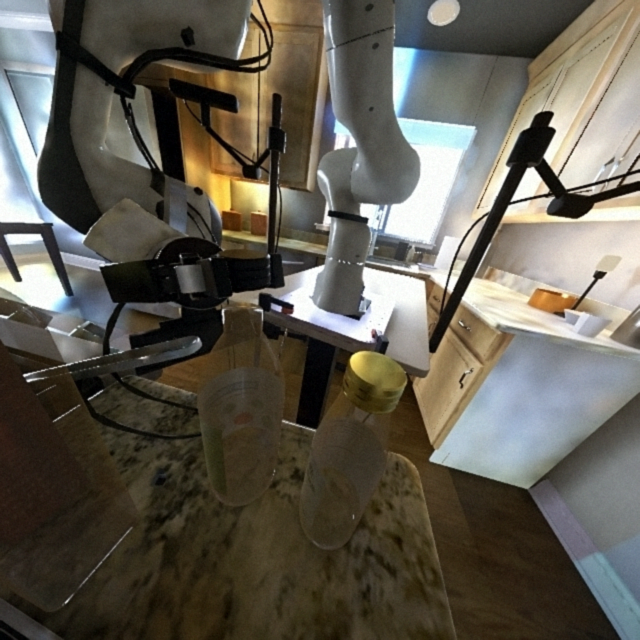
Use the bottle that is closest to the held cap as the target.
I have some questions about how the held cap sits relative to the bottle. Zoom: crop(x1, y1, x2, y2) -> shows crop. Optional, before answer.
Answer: crop(200, 230, 320, 350)
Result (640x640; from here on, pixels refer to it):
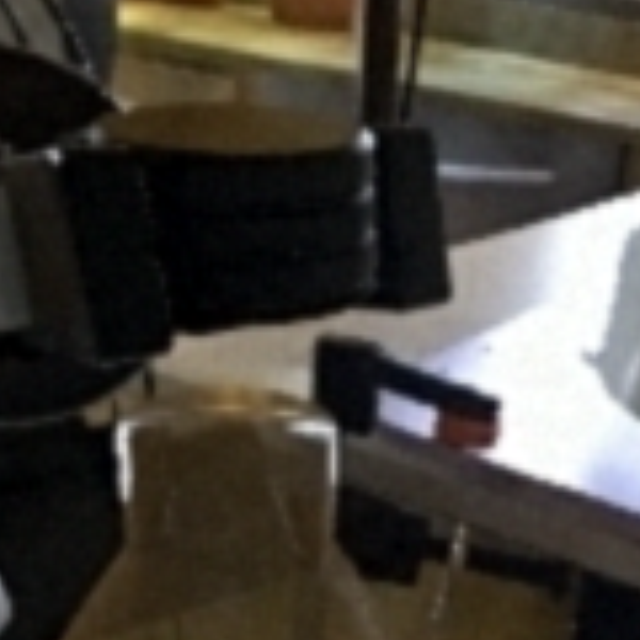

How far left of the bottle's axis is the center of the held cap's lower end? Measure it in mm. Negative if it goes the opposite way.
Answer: -1.9

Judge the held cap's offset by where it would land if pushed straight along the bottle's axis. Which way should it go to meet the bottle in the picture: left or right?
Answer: Left

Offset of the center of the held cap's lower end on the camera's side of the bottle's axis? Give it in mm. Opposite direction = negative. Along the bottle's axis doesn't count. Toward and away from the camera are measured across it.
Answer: -0.9
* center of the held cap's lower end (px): [246, 284]
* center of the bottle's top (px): [231, 425]
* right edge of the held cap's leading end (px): [375, 283]
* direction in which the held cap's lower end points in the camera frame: [-0.09, 0.88, 0.46]
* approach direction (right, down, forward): [-0.16, 0.89, 0.44]
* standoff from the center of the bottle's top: 17.9 mm
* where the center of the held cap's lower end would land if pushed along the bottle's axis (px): [247, 422]
